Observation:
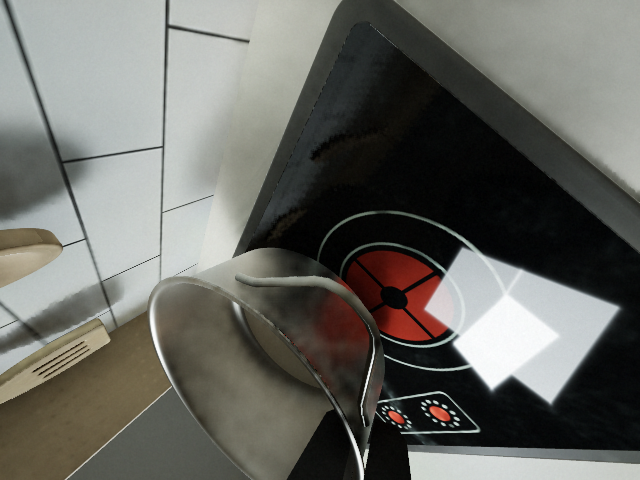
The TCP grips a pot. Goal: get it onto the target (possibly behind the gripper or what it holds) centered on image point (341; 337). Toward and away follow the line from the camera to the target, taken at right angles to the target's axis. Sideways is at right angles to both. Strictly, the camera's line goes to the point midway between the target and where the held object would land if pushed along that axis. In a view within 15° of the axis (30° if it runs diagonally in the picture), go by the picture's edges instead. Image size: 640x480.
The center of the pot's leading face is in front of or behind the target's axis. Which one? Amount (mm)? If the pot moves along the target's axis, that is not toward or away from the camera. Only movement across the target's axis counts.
5.6 mm in front

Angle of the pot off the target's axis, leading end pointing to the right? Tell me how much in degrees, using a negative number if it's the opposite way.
-1

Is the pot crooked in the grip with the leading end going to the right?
Yes

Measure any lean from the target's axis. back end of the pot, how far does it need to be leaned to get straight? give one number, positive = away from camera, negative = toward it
+8°

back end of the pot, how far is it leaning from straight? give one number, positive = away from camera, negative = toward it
-8°

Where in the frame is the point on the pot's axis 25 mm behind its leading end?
(272, 356)

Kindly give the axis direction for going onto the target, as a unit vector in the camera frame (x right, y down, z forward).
[0.55, -0.44, 0.71]

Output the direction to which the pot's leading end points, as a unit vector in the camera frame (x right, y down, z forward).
[0.49, -0.34, 0.80]

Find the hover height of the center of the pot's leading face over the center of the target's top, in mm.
18.1

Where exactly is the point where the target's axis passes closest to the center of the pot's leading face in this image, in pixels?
(327, 359)

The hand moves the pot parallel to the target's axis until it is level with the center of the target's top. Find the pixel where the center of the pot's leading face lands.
(315, 308)
